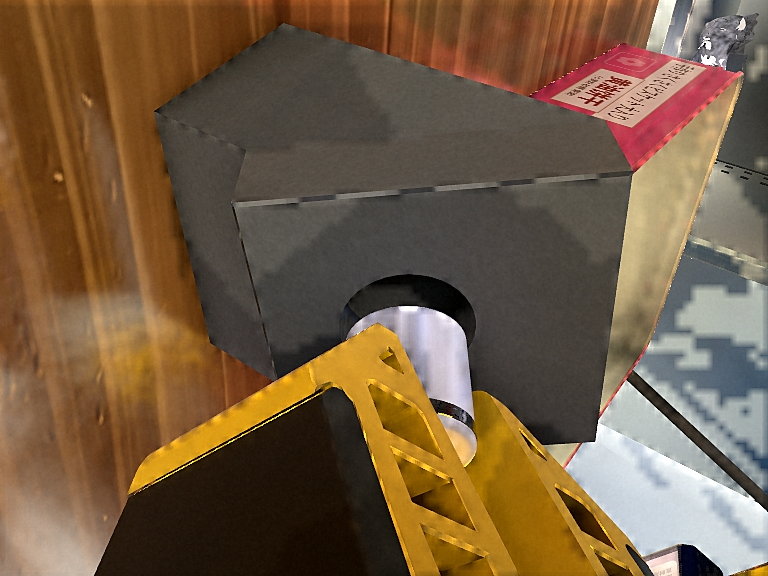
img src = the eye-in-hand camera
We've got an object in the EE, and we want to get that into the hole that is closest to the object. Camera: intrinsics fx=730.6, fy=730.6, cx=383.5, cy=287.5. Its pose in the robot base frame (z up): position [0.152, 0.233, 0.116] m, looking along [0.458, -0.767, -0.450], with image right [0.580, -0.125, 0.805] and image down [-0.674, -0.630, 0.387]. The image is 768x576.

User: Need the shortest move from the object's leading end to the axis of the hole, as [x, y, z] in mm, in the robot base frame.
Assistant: [-0.1, -1.7, 0.5]
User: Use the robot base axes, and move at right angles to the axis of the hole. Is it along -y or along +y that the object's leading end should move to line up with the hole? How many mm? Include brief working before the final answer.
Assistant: Move right ≈ 0.4 mm, along [0.60, -0.07, 0.80]
Move farther from the camera ≈ 1.7 mm, along [-0.21, -0.98, 0.07]
y: 0.4 × -0.07 + 1.7 × -0.98 = -1.7 mm
=> -y, 1.7 mm
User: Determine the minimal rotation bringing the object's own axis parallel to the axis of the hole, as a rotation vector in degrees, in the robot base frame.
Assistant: [-7, 1, -9]
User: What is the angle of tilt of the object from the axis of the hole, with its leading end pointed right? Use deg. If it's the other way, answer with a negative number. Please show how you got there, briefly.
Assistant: Leading end at (405, 341)
10 mm back along its center line: (407, 389)
If it were straight, that would be at (407, 381)
The difference has a component of 0.5 px left
At about 5.89 px/mm, that's 0.5 / 5.89 = 0.1 mm
Its back end leans asin(0.1 / 10) = 1° that way, so its leading end points right
=> 1
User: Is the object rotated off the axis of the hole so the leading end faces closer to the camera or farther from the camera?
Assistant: Closer
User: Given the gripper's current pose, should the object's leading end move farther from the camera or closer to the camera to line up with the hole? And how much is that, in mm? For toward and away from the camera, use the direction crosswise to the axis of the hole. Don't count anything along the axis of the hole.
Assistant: Farther, 1.7 mm
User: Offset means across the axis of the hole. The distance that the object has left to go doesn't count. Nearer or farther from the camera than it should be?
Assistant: nearer
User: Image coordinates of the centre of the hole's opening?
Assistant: (407, 328)
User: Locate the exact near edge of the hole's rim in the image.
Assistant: (405, 274)
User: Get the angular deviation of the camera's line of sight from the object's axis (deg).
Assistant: 54 deg
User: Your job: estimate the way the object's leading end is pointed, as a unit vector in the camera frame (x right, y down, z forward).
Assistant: [-0.01, -0.76, 0.65]
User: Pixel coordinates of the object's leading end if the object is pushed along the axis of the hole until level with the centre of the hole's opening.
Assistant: (404, 321)
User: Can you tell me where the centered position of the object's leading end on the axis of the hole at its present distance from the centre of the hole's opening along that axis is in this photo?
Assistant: (408, 348)
